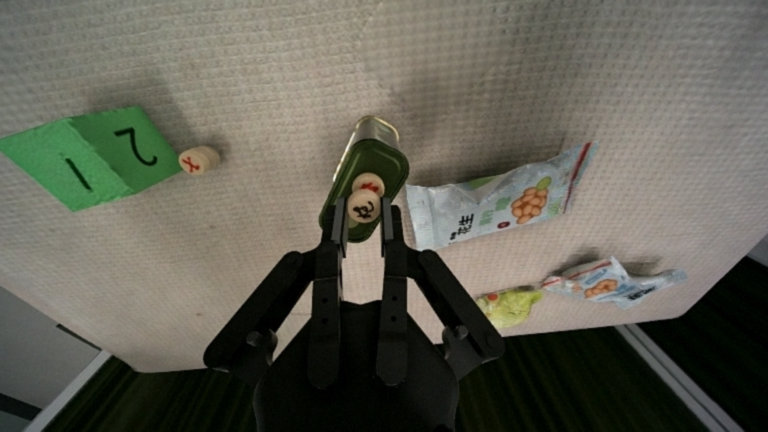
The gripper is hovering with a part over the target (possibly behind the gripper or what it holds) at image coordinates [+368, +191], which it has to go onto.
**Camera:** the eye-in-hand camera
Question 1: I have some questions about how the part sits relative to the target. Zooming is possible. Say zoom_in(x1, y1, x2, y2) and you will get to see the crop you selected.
zoom_in(320, 140, 420, 240)
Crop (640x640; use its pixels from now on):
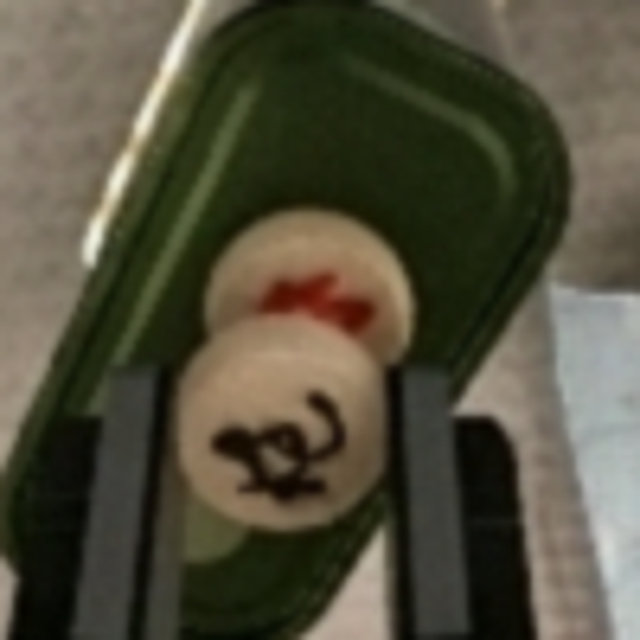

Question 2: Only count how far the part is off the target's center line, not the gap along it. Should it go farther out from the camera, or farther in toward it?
Farther in toward the camera, 5.2 mm.

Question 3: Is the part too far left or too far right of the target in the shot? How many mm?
Left, 2.4 mm

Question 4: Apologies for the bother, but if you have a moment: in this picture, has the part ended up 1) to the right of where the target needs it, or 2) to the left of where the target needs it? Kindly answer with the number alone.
2

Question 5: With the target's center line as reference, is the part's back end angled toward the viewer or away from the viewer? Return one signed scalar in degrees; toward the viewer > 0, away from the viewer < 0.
-0.1

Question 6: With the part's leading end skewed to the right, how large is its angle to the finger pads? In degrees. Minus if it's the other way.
0.3
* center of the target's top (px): (308, 332)
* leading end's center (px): (284, 401)
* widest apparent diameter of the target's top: 198 px
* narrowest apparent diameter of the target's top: 175 px
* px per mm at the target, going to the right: 8.5
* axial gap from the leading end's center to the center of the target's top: 7.6 mm
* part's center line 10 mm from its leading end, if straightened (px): (281, 446)
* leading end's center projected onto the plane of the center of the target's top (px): (286, 369)
